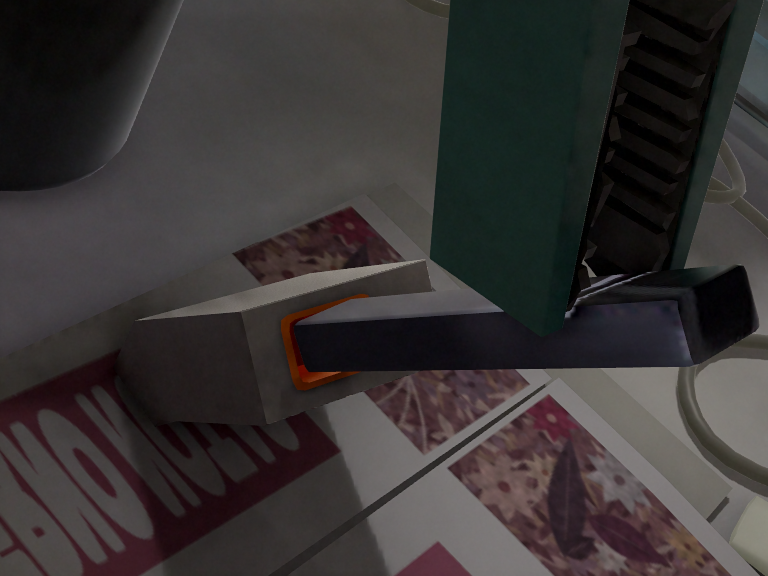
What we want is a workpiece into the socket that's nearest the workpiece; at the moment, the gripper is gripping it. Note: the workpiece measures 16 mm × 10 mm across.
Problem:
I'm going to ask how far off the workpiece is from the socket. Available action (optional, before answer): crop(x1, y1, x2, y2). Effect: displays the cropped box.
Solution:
crop(210, 160, 560, 510)
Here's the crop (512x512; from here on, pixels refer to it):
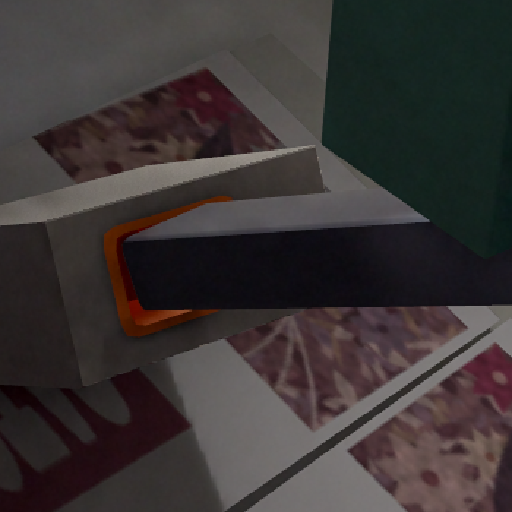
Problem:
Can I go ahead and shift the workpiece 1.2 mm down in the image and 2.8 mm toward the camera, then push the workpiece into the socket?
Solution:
Not yet. That move goes the wrong way. Twist the workpiece 5.5° clockwise, as seen from its back end. Shift the workpiece 1.2 mm down in the image and 2.8 mm away from the camera. Then guide it straight in.
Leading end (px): (175, 256)
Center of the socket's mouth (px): (180, 265)
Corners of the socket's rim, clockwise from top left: (112, 236), (225, 203), (244, 292), (134, 329)
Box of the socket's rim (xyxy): [112, 203, 244, 329]
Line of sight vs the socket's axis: 34.2°
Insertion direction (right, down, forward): [-0.59, 0.06, 0.80]
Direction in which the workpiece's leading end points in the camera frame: [-0.60, 0.06, 0.80]
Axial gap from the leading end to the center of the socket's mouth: 3.1 mm
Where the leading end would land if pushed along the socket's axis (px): (162, 257)
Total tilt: 0.7°
